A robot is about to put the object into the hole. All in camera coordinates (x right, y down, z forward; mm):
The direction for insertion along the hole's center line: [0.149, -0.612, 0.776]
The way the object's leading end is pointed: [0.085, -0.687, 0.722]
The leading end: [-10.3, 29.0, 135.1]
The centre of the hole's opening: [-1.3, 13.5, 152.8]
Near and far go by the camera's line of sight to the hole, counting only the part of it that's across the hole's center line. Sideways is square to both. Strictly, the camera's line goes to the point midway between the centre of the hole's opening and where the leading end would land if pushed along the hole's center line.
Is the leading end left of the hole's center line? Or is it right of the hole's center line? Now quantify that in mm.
5.0 mm left

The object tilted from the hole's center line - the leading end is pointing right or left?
Left

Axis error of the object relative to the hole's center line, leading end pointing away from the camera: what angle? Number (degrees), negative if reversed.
-5

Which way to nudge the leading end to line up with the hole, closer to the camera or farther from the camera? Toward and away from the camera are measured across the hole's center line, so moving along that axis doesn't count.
Closer
